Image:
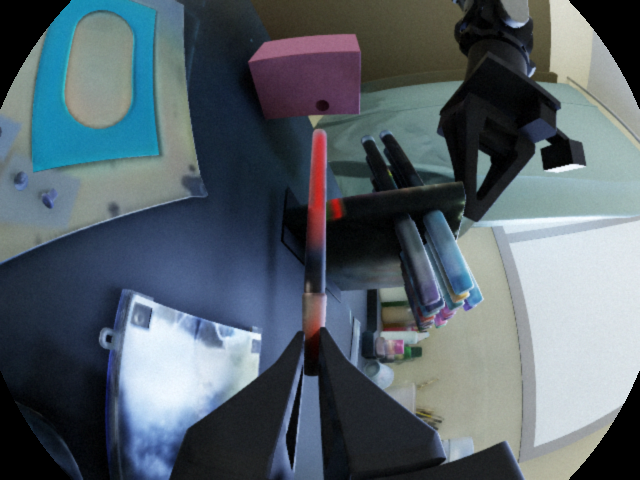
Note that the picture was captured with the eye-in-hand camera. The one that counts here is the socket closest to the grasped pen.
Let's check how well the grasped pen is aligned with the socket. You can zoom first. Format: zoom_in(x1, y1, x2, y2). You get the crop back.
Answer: zoom_in(280, 80, 380, 180)
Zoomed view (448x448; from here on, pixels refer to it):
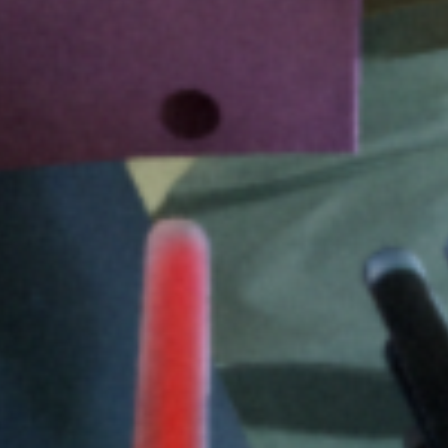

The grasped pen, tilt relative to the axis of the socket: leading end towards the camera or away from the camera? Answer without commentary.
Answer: Towards

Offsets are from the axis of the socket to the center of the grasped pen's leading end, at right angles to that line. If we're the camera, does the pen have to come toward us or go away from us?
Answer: away from us

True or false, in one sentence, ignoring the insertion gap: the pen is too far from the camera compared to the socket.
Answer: False, it is not too far from the camera.

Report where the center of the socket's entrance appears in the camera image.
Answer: [190, 115]

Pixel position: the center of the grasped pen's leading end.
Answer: [177, 230]

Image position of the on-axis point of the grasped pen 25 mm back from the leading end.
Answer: [171, 394]

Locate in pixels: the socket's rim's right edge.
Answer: [221, 117]

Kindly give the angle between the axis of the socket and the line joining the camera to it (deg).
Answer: 31 degrees

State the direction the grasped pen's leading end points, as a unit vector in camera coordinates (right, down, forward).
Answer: [0.03, -0.98, 0.21]

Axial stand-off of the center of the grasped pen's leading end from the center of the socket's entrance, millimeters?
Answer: 32.5 mm

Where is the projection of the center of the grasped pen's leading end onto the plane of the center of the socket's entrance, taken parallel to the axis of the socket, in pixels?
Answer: [188, 105]

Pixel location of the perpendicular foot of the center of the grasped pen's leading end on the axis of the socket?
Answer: [179, 241]

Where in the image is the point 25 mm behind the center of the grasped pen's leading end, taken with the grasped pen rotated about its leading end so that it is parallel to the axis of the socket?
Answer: [166, 362]
